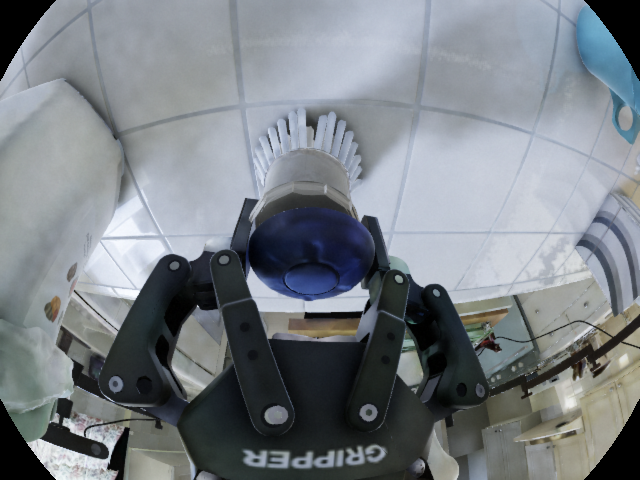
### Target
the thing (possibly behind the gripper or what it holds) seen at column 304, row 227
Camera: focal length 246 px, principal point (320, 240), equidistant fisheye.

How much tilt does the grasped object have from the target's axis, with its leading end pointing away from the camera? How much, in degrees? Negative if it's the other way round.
-1
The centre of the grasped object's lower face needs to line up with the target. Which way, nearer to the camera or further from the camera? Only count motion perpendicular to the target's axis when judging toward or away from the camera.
nearer
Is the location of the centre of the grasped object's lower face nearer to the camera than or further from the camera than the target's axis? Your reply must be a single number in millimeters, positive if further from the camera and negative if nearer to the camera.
+7.4
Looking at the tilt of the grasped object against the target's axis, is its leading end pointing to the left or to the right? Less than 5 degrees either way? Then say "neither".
neither
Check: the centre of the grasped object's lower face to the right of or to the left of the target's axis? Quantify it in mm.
right, 3.5 mm
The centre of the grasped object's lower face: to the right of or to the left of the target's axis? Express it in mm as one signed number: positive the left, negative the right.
-3.5
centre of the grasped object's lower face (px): (311, 256)
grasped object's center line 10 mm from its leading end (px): (311, 273)
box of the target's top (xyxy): [252, 181, 359, 261]
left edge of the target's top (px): (251, 225)
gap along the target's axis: 11.8 mm
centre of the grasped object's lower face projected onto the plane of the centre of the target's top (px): (311, 238)
